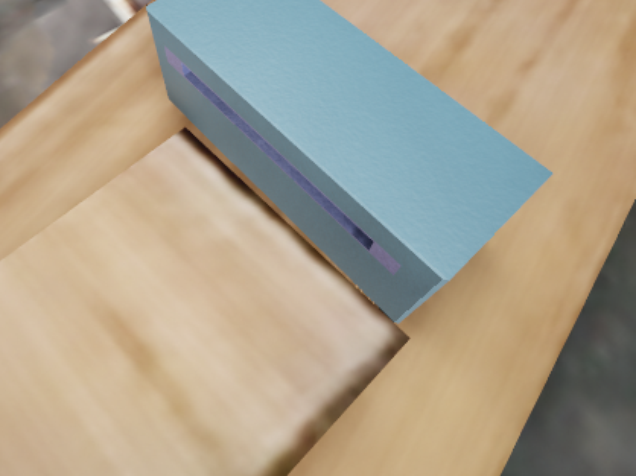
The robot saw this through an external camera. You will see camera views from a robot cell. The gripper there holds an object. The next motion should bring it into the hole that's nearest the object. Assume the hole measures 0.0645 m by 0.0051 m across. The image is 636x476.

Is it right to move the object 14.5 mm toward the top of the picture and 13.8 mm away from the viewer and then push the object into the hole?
Not yet. Twist the object 3° clockwise, as seen from its back end. Then make that move, and slide it straight in.
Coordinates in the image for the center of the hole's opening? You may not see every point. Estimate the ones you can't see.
[267, 149]
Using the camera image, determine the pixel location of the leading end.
[284, 222]
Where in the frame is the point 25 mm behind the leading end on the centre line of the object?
[186, 306]
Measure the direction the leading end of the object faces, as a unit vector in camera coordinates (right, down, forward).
[0.74, -0.60, 0.32]
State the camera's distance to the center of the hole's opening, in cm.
11.8 cm
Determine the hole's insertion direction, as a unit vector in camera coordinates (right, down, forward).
[0.75, -0.59, 0.30]
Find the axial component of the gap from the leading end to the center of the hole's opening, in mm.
12.7
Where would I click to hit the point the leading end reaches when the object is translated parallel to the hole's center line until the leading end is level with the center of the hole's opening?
[328, 184]
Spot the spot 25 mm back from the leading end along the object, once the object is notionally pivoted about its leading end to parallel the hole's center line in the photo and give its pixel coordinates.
[185, 305]
